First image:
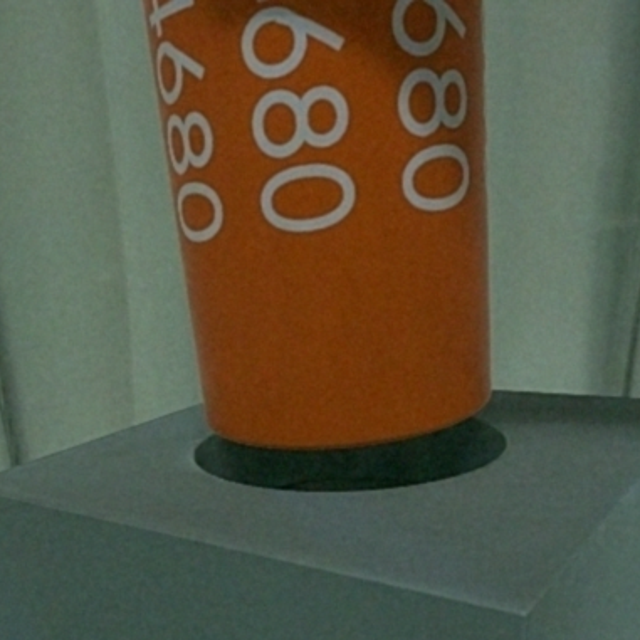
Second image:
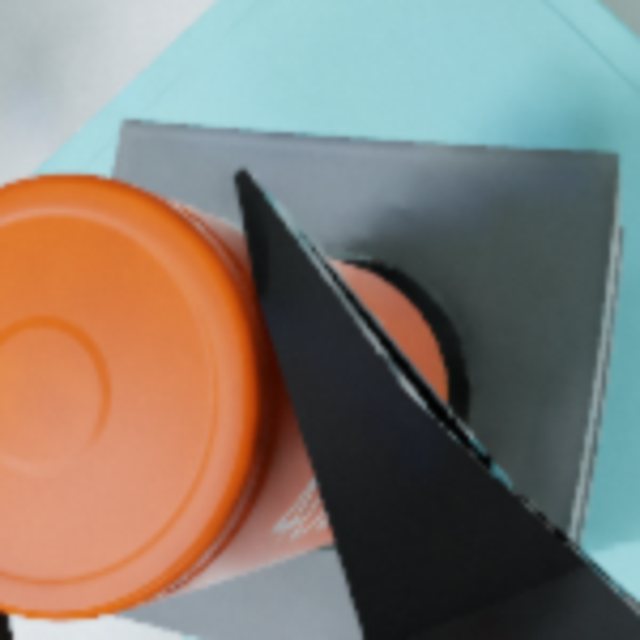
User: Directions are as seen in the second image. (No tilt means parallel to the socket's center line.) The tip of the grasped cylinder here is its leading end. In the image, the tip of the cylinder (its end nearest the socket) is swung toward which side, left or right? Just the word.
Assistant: right
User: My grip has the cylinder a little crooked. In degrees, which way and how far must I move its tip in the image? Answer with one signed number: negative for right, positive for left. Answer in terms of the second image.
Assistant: 4°
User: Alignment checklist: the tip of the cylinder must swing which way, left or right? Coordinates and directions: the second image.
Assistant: left
